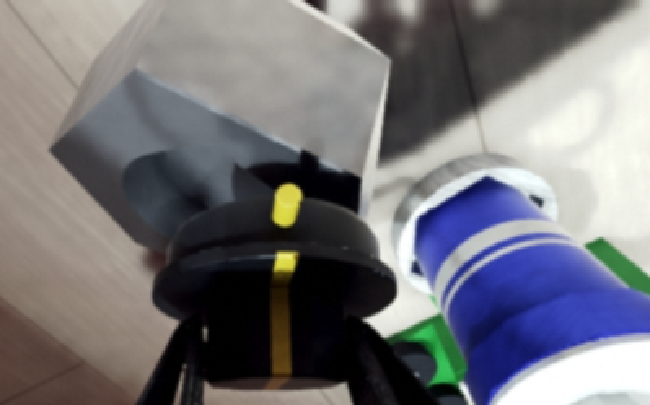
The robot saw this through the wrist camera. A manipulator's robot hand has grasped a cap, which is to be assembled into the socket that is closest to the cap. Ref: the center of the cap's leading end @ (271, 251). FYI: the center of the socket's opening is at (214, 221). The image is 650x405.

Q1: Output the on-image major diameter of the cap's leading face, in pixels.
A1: 203

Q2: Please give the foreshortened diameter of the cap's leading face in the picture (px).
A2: 91

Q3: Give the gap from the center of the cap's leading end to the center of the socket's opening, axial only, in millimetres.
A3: 19.2

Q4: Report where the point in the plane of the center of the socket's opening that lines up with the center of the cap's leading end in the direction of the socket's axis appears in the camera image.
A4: (285, 204)

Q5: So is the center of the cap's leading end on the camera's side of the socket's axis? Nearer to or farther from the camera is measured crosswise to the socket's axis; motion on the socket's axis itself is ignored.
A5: yes

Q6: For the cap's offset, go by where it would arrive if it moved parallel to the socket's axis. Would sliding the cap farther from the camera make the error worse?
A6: No

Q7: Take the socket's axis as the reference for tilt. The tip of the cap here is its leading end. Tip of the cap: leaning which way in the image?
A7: Left

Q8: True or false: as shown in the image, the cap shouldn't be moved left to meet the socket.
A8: False

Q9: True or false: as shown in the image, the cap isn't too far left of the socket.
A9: True
